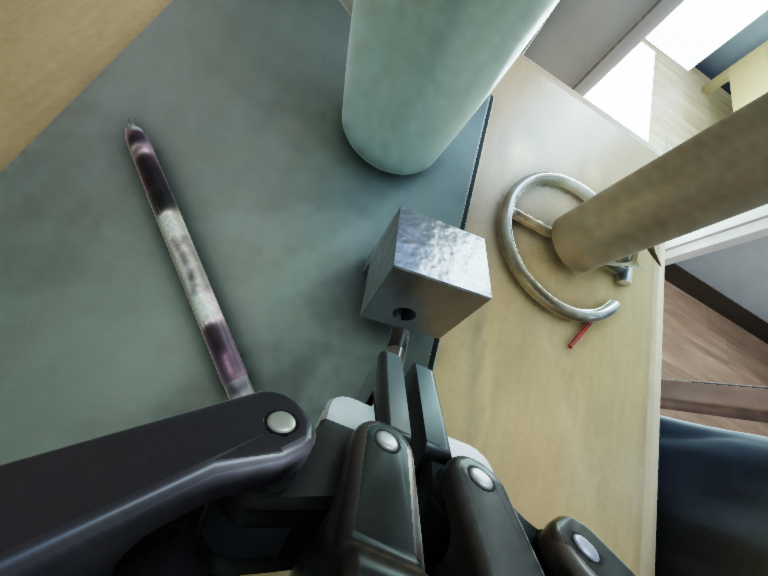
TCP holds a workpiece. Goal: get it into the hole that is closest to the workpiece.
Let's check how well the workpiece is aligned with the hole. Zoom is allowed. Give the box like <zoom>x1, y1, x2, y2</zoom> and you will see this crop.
<zoom>350, 280, 450, 380</zoom>
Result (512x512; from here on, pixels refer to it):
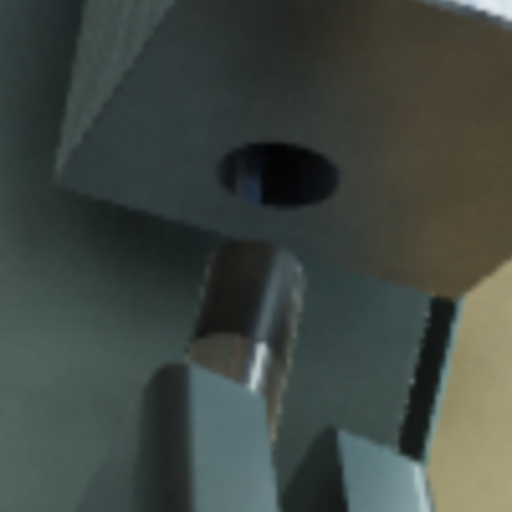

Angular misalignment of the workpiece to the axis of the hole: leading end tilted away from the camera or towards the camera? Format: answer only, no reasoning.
Away

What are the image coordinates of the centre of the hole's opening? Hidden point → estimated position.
(278, 176)

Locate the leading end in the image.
(258, 264)

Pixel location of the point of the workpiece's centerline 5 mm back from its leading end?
(247, 311)

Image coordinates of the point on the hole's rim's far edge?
(275, 207)

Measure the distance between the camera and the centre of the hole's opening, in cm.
13.0 cm

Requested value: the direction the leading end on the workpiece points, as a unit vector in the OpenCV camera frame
[0.21, -0.64, 0.74]

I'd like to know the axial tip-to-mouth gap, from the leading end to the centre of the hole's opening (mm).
9.3

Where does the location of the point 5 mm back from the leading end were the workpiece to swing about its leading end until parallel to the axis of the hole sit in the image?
(253, 320)

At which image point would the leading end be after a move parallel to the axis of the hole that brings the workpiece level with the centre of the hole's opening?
(266, 166)
